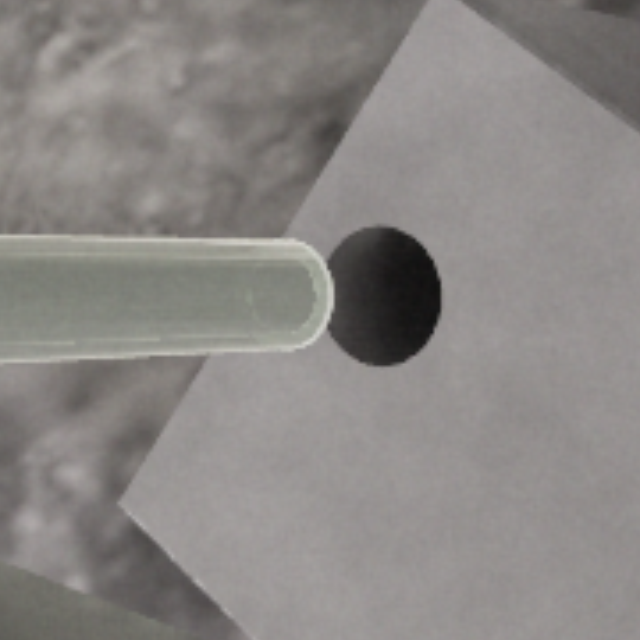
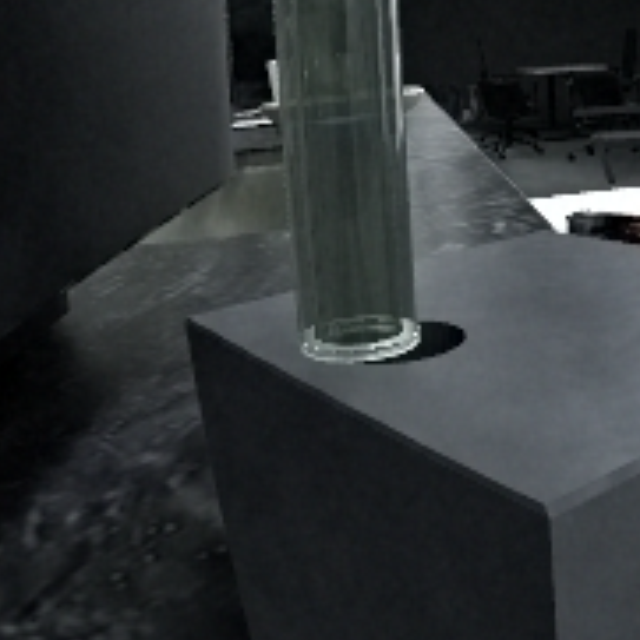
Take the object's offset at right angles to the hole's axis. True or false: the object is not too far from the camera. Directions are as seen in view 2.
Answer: True

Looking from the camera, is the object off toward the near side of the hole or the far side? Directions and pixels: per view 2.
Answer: Near side

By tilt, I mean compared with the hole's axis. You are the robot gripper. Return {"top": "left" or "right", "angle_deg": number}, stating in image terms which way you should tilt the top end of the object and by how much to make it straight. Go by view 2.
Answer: {"top": "left", "angle_deg": 2}

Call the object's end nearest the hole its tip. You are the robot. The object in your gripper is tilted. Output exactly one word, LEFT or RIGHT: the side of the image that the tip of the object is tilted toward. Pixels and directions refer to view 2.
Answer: LEFT

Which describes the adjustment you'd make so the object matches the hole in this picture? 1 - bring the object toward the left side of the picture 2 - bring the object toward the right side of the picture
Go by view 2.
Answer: 2

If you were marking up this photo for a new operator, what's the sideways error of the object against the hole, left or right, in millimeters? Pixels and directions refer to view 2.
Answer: Left, 3.3 mm

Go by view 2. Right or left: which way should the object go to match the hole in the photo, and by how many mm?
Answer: Right, 3.3 mm
